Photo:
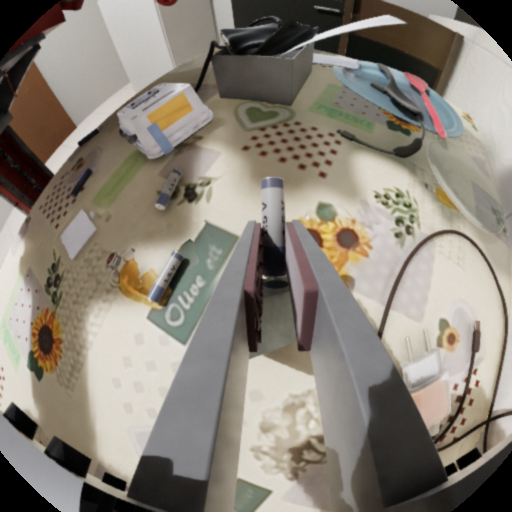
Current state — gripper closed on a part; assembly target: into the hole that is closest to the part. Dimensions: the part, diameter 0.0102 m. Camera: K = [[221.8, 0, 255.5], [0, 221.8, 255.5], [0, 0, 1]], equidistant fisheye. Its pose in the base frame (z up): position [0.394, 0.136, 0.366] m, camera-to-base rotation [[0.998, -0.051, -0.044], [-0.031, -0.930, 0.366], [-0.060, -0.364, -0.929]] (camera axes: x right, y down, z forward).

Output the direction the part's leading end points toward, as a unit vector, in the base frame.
[-0.02, -0.91, -0.42]
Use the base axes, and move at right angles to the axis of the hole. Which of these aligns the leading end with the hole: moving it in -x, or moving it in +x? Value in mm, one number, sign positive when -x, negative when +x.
-0.1
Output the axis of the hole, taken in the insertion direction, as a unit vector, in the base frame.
[-0.02, -0.84, -0.54]
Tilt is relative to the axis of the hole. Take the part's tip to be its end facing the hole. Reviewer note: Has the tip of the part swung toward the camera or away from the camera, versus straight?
The tip has swung 8° toward the camera.
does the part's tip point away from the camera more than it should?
no
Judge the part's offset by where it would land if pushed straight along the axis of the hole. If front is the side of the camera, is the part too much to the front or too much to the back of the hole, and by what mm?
Too much to the back, 3.4 mm.
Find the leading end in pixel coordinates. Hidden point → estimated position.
(275, 279)
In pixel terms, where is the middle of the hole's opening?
(276, 284)
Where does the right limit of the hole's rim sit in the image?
(289, 283)
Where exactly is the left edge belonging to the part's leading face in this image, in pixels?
(263, 279)
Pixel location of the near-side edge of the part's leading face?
(275, 281)
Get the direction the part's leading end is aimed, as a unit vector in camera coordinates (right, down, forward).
[0.03, 1.00, 0.05]
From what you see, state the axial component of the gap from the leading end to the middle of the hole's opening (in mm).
1.2
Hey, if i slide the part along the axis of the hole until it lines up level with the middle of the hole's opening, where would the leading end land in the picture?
(275, 281)
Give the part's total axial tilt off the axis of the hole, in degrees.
8
